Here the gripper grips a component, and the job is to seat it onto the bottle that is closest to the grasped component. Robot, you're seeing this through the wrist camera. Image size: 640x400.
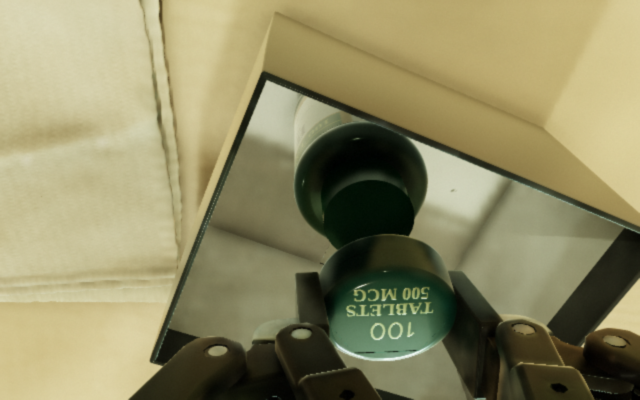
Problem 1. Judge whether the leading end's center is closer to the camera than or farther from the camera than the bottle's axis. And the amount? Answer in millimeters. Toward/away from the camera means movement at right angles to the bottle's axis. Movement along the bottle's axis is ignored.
Farther, 8 mm

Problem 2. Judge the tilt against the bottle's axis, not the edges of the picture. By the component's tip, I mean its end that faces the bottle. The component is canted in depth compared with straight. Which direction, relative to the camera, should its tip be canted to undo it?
Away from the camera

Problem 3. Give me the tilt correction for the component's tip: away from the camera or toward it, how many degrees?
Away from the camera, 9°

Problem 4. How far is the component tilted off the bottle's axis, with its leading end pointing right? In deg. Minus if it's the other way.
+3

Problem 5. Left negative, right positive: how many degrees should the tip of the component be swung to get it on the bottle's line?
-3°
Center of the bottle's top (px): (368, 221)
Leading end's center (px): (382, 281)
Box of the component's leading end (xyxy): [317, 232, 447, 323]
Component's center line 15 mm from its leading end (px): (388, 320)
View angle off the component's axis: 47 deg
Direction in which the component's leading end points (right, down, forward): [-0.02, -0.61, 0.79]
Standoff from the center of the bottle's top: 23 mm
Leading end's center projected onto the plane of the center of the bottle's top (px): (372, 240)
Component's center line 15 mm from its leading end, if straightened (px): (389, 313)
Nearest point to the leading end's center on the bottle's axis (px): (378, 260)
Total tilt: 9 deg
